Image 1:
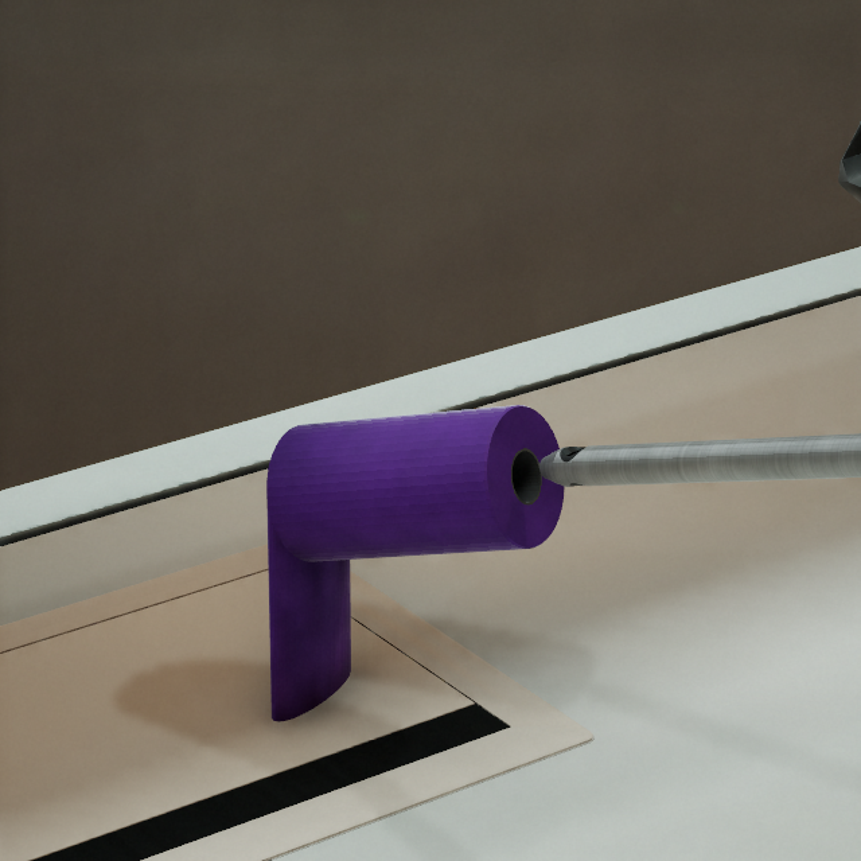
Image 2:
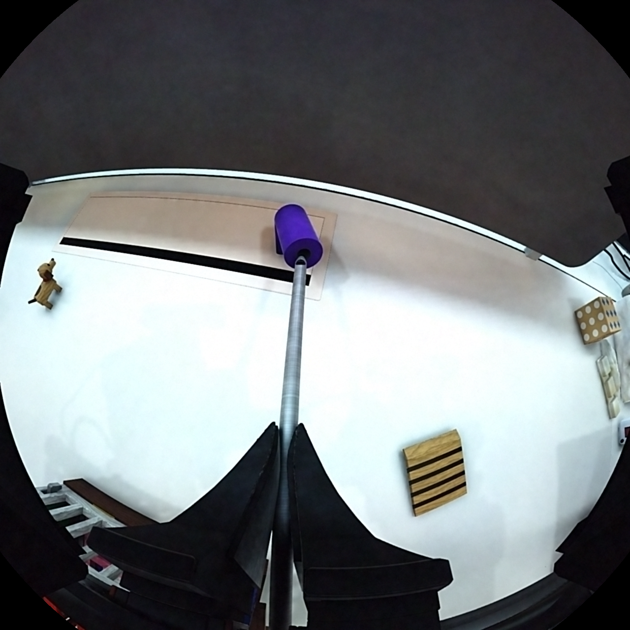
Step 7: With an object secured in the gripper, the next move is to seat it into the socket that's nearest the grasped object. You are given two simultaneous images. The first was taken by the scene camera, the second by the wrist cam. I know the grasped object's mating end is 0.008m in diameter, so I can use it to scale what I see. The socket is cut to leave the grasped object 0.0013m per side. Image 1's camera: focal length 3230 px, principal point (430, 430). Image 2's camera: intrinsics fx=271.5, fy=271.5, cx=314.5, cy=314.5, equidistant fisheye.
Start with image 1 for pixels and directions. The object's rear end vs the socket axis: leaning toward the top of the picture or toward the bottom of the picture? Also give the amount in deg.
1 degree down
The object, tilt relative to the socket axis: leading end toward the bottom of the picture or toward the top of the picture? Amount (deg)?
1 degree up
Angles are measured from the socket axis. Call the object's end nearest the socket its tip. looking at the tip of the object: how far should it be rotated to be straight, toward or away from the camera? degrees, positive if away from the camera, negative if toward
-15°
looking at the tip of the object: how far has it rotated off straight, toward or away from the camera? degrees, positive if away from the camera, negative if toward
+15°
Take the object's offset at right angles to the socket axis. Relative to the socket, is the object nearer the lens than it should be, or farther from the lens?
Nearer
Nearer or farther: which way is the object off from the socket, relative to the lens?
Nearer
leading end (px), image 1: (546, 467)
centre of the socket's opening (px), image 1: (526, 476)
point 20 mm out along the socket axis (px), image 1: (610, 470)
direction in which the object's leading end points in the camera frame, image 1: [-0.65, 0.03, 0.76]
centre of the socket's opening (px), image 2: (303, 254)
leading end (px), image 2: (301, 258)
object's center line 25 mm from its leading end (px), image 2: (299, 280)
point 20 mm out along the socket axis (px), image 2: (310, 271)
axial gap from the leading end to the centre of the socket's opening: 7.7 mm
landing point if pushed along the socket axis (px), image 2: (299, 252)
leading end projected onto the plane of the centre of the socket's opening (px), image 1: (514, 470)
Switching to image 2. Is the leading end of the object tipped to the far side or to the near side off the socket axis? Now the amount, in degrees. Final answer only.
7 degrees to the far side
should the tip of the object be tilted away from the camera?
no
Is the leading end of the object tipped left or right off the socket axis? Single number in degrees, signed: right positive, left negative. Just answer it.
13
